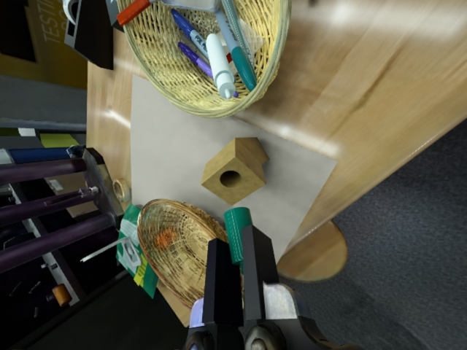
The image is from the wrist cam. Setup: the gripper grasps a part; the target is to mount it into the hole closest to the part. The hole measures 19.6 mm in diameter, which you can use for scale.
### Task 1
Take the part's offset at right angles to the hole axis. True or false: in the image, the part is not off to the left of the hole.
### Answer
True
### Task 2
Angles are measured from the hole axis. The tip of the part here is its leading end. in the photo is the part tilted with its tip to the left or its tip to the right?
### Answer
left
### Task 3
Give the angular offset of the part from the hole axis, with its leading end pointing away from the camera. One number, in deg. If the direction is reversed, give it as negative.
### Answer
-13
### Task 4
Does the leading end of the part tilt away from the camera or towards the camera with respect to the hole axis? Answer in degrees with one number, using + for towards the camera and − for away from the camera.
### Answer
+13
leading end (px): x=236, y=213
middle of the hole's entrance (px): x=230, y=179
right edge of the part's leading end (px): x=249, y=211
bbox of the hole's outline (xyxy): [219, 170, 241, 187]
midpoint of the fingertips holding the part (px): x=239, y=239
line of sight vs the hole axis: 40°
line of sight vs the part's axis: 66°
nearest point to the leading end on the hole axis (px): x=230, y=212
